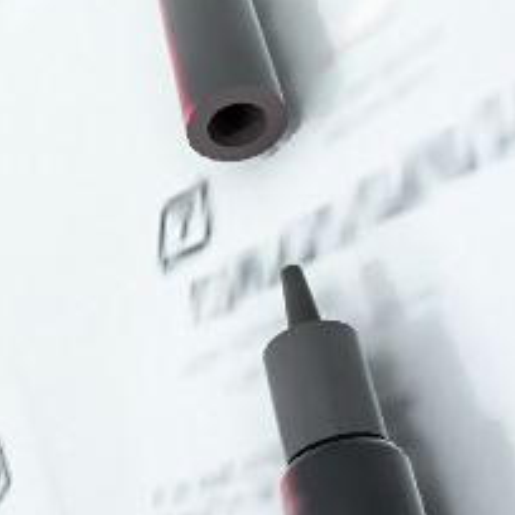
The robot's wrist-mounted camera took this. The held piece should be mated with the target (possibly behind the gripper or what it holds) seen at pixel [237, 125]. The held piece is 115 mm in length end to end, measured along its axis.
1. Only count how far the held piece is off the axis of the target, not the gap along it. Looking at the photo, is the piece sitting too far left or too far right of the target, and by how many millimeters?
Too far right, 1.7 mm

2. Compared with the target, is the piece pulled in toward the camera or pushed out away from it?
Pulled in

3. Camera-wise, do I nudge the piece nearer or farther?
farther

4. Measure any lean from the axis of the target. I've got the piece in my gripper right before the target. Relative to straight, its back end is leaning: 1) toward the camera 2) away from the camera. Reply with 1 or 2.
1
